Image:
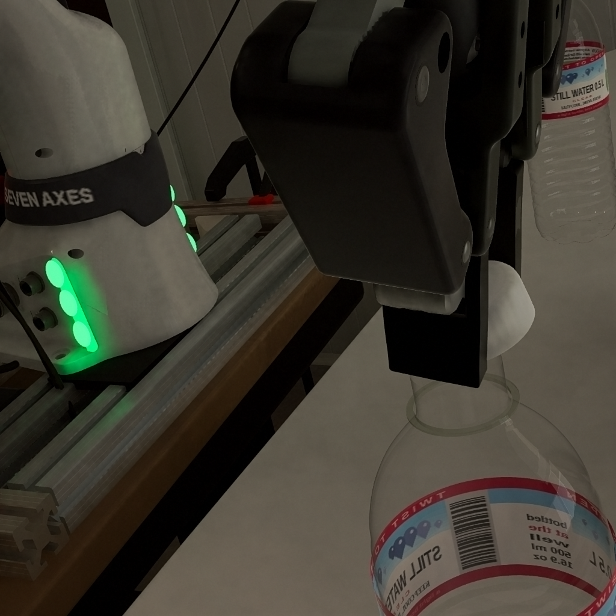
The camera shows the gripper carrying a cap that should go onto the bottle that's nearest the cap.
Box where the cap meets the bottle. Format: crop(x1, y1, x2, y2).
crop(360, 210, 600, 450)
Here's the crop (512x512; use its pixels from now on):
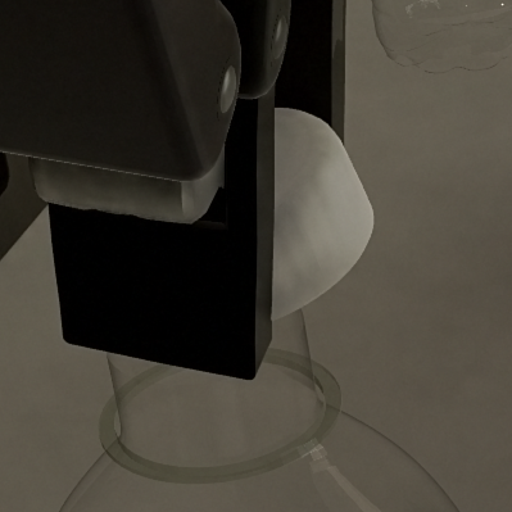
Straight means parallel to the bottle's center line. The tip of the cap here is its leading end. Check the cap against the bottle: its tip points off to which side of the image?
Right
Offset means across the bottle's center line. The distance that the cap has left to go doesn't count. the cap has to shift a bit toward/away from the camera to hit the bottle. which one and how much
toward, 3.7 mm
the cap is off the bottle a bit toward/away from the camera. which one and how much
away, 3.7 mm
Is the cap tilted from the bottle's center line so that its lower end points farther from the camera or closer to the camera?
farther
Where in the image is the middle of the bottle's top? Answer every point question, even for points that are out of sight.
(203, 331)
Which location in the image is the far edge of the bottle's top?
(196, 284)
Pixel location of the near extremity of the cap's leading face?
(268, 325)
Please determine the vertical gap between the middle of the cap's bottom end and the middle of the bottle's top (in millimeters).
6.0 mm
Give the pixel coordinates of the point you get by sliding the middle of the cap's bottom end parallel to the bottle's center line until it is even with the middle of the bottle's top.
(261, 305)
